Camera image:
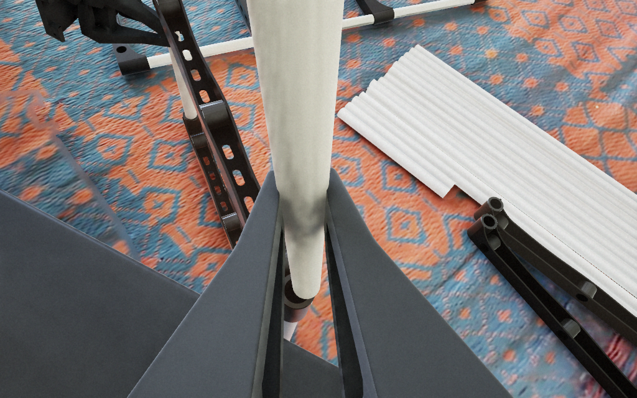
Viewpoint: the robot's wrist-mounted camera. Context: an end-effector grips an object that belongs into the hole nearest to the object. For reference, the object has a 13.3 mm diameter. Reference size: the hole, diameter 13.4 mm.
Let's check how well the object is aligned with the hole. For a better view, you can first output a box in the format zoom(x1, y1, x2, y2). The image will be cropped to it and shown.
zoom(260, 230, 360, 330)
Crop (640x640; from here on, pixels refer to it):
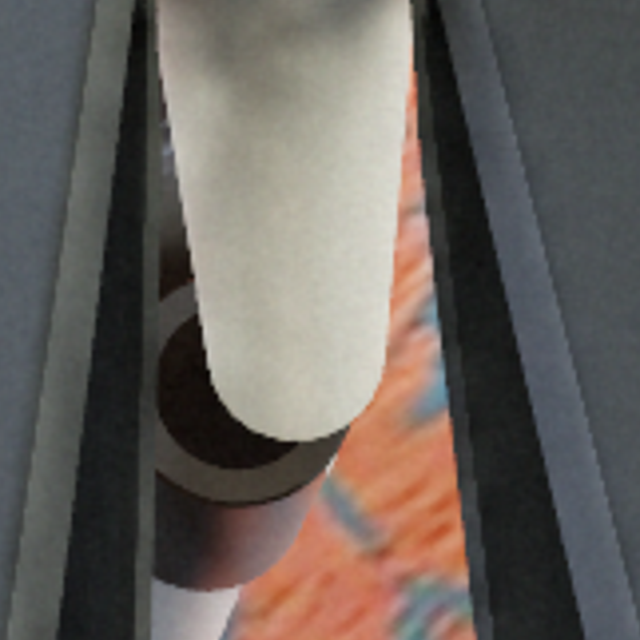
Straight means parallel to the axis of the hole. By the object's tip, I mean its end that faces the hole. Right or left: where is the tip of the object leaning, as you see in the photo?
right
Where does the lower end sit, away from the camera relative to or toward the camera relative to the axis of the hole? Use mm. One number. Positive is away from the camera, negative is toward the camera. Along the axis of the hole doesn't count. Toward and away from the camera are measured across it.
-0.6
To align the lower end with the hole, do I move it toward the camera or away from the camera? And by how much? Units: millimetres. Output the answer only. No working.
Away, 0.6 mm
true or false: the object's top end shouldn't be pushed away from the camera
false
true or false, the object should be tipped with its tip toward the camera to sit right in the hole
true
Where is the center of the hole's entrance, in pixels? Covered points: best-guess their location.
(237, 386)
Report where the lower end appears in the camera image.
(296, 351)
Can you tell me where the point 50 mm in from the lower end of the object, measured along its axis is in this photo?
(288, 133)
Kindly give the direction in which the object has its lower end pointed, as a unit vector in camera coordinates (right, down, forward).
[-0.02, 0.45, 0.89]
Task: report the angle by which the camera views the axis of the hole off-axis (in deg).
16°
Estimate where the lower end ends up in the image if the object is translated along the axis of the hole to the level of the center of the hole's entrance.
(278, 406)
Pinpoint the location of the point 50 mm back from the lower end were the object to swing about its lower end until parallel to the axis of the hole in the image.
(378, 109)
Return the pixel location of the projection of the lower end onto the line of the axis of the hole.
(253, 330)
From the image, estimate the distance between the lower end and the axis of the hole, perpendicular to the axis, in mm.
3.7 mm
